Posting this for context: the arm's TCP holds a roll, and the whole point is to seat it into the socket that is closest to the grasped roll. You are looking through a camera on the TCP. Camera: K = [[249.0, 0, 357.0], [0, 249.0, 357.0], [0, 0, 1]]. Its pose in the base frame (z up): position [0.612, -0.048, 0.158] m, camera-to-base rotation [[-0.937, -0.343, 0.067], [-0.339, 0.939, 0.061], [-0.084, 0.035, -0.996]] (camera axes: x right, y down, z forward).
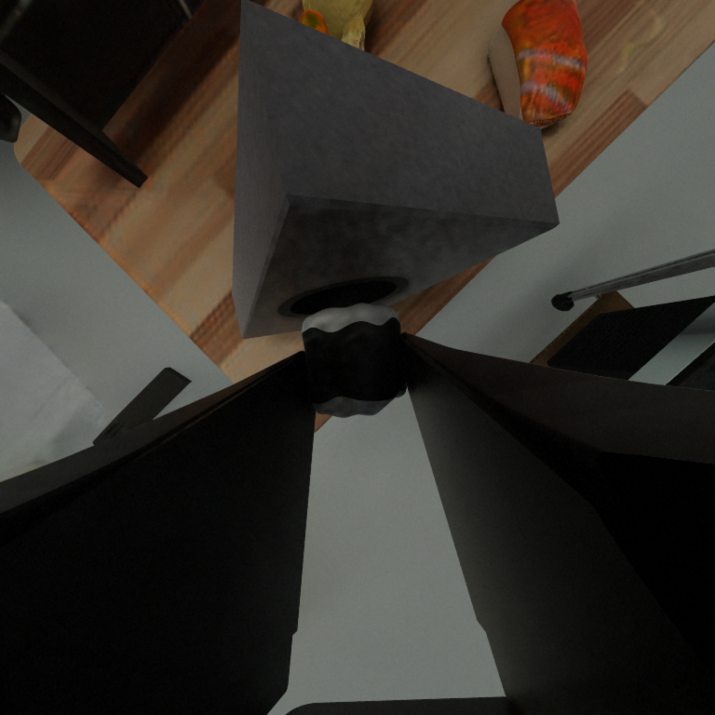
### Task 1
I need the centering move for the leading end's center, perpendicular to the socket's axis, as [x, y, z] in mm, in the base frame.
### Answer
[0.6, 0.4, -0.8]
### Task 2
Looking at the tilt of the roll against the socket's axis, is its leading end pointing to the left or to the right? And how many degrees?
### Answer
Right, 6°
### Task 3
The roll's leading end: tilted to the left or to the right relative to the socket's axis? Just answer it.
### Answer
Right
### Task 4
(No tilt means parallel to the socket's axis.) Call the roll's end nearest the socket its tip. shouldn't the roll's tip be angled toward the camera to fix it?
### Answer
yes
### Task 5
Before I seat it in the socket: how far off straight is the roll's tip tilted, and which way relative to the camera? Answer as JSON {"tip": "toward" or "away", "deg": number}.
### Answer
{"tip": "away", "deg": 6}
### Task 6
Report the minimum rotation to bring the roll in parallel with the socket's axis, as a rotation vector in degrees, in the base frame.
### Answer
[-5, -3, 5]
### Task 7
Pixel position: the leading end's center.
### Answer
(348, 314)
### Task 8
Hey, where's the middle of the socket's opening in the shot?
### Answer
(343, 300)
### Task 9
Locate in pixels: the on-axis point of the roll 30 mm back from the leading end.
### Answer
(358, 399)
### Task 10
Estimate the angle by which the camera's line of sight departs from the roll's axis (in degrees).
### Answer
75°
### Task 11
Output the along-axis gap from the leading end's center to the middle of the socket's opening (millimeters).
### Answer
5 mm
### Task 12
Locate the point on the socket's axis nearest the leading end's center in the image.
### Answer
(347, 314)
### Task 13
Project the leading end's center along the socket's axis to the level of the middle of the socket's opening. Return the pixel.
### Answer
(345, 299)
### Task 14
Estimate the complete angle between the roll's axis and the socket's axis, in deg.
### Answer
8°
